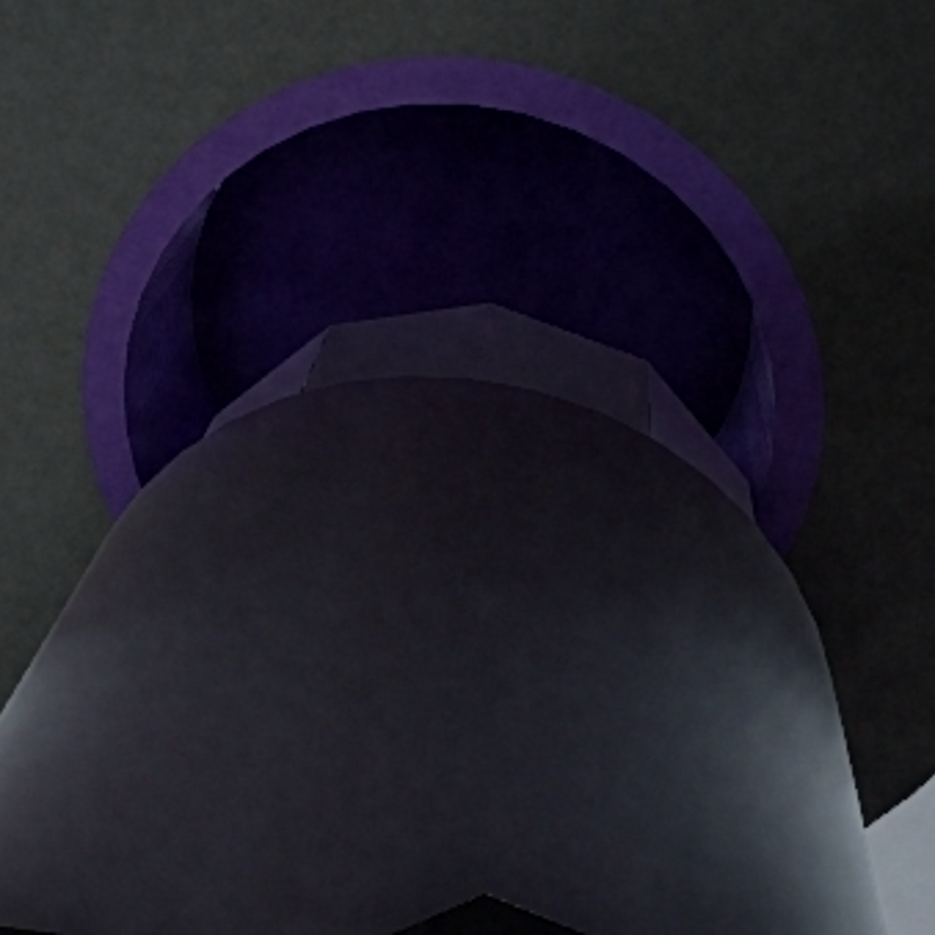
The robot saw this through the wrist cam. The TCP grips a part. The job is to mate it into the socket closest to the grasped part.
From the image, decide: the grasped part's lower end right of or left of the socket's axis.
right
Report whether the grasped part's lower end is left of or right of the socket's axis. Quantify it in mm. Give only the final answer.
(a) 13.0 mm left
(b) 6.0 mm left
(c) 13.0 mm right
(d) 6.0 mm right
d
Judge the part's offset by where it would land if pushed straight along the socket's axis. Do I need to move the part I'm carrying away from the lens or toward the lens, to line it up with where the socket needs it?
I need to move it toward the lens.
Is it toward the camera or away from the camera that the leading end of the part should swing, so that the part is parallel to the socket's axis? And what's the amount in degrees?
0°
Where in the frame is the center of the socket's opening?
(437, 421)
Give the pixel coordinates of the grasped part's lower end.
(459, 583)
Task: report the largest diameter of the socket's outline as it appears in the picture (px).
652 px
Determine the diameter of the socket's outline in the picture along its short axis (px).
591 px
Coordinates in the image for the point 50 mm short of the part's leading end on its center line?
(410, 859)
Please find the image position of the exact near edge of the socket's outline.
(501, 104)
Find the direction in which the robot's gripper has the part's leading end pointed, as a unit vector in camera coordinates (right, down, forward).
[0.21, -0.38, 0.90]
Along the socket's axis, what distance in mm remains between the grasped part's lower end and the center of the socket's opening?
14.5 mm
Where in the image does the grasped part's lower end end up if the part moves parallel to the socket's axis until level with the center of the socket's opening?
(469, 526)
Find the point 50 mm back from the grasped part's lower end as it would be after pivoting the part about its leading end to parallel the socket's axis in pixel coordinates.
(410, 857)
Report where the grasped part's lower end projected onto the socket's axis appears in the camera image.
(424, 472)
